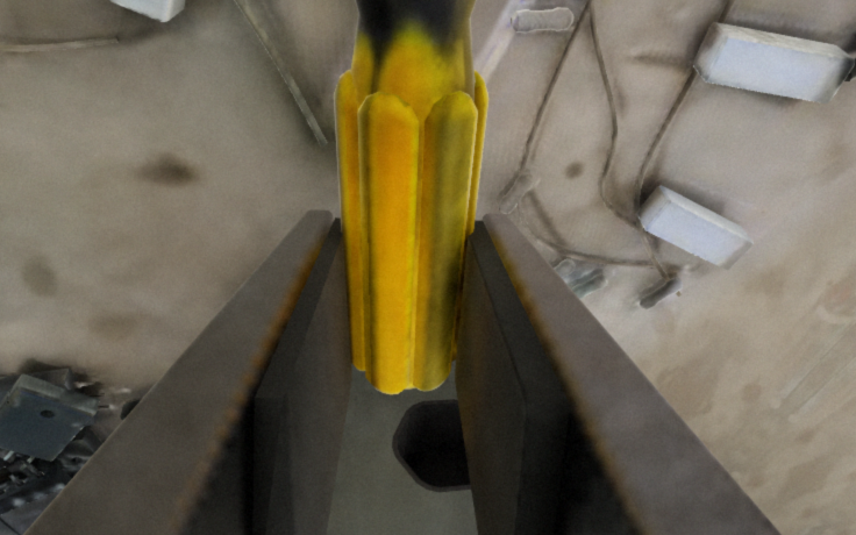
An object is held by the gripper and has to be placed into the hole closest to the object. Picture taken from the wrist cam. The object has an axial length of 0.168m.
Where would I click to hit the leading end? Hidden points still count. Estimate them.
(404, 362)

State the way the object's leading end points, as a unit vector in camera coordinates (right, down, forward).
[-0.05, 0.78, 0.62]

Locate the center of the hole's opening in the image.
(446, 442)

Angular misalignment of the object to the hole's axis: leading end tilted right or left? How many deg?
4 degrees right

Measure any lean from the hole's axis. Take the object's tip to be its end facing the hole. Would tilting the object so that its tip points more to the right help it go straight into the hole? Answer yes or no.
no

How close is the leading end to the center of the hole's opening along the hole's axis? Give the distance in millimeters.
27.1 mm

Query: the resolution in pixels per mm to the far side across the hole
4.2

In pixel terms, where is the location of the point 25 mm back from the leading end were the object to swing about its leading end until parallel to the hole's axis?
(417, 247)

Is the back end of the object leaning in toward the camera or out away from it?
away

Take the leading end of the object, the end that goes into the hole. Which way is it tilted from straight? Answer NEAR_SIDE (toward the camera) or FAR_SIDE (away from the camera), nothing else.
NEAR_SIDE

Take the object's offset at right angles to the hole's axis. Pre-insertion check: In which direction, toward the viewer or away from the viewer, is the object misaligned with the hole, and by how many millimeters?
Toward the viewer, 4.3 mm

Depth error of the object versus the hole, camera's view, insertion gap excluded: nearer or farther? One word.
nearer

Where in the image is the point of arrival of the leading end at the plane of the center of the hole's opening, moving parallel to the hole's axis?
(393, 451)
